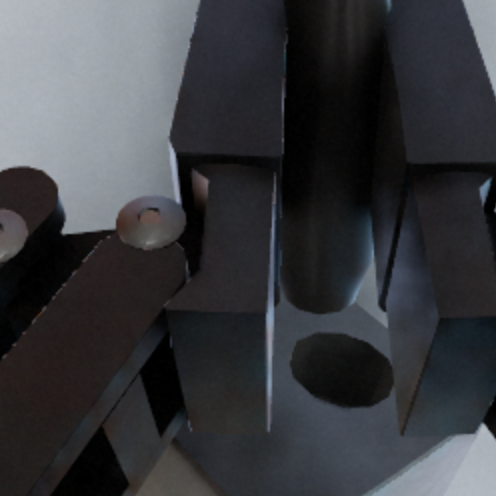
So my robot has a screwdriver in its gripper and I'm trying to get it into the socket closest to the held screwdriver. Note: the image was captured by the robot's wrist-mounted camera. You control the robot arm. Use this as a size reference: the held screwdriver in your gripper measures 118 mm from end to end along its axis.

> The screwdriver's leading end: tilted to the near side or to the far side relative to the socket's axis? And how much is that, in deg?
7 deg to the far side

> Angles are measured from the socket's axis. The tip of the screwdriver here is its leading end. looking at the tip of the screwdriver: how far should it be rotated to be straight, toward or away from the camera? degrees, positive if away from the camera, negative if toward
-7°

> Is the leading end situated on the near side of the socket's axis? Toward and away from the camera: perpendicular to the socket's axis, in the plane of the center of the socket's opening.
yes

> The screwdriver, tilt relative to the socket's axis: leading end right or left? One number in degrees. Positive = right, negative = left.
10

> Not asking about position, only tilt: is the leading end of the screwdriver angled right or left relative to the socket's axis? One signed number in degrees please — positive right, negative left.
10
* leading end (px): x=319, y=295
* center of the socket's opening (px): x=342, y=368
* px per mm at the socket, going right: 8.7
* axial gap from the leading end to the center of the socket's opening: 11.0 mm
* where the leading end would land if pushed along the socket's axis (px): x=296, y=368
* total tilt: 12 deg
